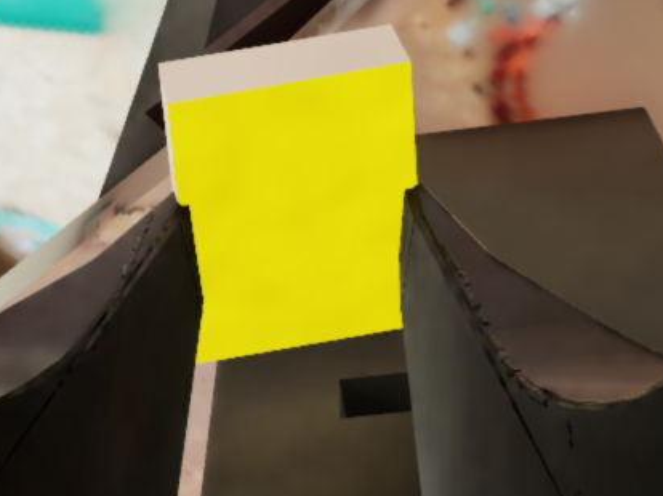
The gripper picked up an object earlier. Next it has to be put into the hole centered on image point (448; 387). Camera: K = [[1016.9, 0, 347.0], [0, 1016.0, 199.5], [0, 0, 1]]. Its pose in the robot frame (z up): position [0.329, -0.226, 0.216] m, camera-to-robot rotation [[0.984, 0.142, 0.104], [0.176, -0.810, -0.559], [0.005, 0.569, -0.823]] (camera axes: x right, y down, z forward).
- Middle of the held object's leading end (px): (306, 323)
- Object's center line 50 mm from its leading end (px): (314, 71)
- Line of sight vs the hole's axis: 45°
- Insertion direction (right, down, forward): [0.13, 0.82, 0.56]
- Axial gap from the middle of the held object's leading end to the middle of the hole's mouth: 21 mm
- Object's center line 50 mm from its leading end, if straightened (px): (250, 47)
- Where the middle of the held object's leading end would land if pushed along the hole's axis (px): (324, 413)
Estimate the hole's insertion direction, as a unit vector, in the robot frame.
[0.30, -0.95, 0.00]
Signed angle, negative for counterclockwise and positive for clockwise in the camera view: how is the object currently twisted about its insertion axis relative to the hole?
-13°
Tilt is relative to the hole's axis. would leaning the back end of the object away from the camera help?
yes
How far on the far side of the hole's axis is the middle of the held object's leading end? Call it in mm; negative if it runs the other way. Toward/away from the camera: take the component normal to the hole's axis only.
-2
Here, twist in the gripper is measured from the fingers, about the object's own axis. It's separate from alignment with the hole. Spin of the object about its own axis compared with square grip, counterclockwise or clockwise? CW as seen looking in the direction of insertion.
Counterclockwise
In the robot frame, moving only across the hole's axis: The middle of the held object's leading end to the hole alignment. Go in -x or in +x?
+x
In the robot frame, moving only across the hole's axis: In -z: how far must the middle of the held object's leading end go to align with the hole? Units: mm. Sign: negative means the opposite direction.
3
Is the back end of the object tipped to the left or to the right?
right
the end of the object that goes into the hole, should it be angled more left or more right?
right
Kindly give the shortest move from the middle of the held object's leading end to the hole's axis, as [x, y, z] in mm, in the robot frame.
[20.9, 6.6, -3.4]
